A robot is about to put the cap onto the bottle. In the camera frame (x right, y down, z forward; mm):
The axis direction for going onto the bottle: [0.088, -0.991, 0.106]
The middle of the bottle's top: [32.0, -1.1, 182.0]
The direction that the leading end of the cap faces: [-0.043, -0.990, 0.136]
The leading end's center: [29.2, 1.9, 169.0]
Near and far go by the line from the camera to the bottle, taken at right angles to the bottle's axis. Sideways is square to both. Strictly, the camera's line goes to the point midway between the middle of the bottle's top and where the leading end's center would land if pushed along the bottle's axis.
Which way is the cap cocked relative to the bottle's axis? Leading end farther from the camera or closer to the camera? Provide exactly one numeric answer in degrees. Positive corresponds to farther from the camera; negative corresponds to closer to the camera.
+1

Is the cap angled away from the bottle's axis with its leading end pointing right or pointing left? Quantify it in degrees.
8° left

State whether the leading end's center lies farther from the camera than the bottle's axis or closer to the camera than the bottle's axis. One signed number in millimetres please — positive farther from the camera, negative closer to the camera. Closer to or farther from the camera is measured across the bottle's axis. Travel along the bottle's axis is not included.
-12.9
